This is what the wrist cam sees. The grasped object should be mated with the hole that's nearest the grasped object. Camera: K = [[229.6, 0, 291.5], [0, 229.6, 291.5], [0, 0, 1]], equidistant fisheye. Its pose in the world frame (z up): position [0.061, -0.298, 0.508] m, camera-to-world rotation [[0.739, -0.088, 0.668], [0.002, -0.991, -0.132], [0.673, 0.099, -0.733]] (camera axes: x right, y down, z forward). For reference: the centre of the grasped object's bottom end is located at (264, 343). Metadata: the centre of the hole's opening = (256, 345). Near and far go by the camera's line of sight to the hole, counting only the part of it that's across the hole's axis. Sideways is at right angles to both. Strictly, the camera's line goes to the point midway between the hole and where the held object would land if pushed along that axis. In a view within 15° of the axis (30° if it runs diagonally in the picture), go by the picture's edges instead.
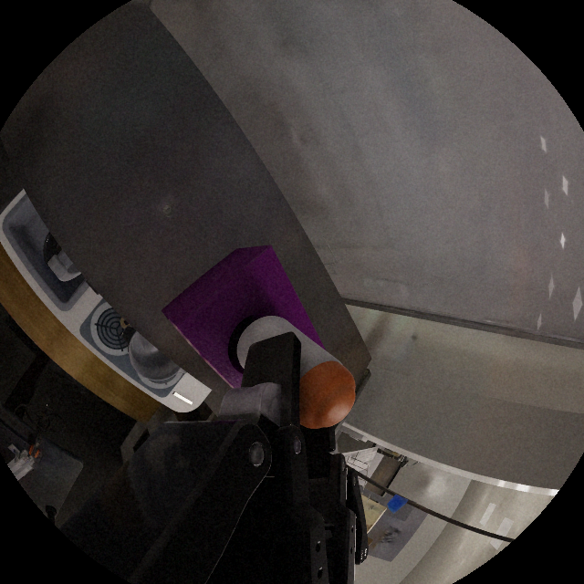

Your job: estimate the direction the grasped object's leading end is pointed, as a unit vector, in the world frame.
[0.15, 0.15, -0.98]
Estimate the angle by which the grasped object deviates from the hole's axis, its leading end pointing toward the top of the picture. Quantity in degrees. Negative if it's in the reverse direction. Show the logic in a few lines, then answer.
Leading end at (264, 343)
50 mm back along its center line: (324, 397)
If it were straight, that would be at (339, 375)
The difference has a component of 25.8 px toward the bottom of the picture
At about 2.5 px/mm, that's 25.8 / 2.5 = 10.3 mm
Its back end leans asin(10.3 / 50) = 12° that way, so its leading end points toward the top of the picture
Answer: 12
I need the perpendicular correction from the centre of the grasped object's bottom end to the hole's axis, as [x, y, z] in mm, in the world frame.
[-3.0, -1.4, 0.0]
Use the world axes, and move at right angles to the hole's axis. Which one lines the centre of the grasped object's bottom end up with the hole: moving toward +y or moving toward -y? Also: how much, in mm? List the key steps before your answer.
Move toward the bottom of the picture ≈ 2.8 mm, along [-0.56, -0.83, 0.00]
Move away from the viewer ≈ -1.7 mm, along [0.83, -0.56, 0.00]
y: 2.8 × -0.83 + -1.7 × -0.56 = -1.4 mm
Answer: -y, 1.4 mm
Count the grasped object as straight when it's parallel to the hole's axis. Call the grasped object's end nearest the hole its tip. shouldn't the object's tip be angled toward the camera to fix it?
yes
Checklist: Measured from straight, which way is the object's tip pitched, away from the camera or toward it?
The tip is pitched 2° away from the camera.
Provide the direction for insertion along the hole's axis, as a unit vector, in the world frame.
[0.00, 0.00, -1.00]
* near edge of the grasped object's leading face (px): (241, 331)
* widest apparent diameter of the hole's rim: 63 px
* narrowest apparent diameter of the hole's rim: 50 px
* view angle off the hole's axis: 38°
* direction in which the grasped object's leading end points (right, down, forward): [-0.55, -0.26, 0.80]
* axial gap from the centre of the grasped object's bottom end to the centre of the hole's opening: 3.8 mm
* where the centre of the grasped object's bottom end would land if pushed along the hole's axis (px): (260, 342)
